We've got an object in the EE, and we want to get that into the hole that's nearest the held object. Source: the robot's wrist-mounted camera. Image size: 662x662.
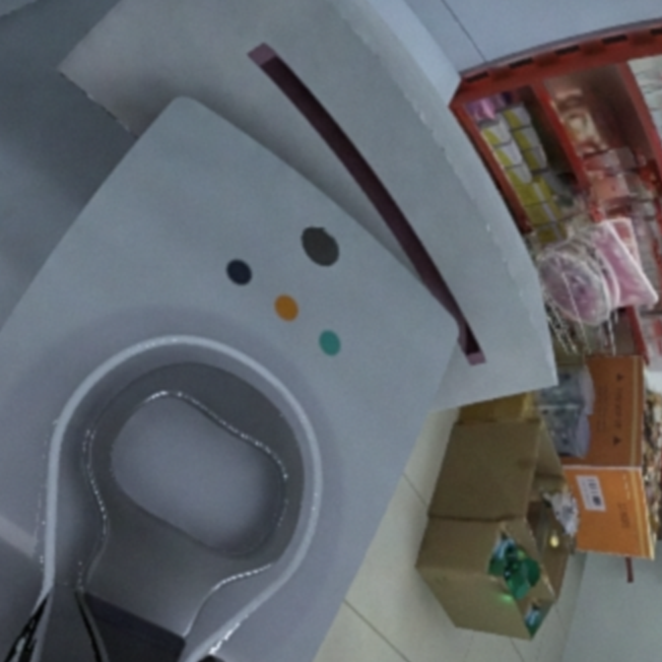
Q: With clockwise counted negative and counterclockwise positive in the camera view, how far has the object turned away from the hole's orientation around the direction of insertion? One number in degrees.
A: +11°
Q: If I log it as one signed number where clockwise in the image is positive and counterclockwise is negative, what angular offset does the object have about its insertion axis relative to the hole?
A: -11°
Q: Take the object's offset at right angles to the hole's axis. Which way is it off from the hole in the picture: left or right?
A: Left
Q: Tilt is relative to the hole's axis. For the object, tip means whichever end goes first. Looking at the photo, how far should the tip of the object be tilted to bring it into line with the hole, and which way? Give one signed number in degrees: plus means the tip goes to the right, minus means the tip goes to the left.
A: -9°
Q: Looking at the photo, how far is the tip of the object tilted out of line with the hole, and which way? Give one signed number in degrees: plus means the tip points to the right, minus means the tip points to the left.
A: 9°
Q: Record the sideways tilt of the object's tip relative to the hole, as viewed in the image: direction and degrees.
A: Right, 9°
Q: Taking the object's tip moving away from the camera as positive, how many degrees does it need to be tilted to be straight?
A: 20°
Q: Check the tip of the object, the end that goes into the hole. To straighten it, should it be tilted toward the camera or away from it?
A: Away from it
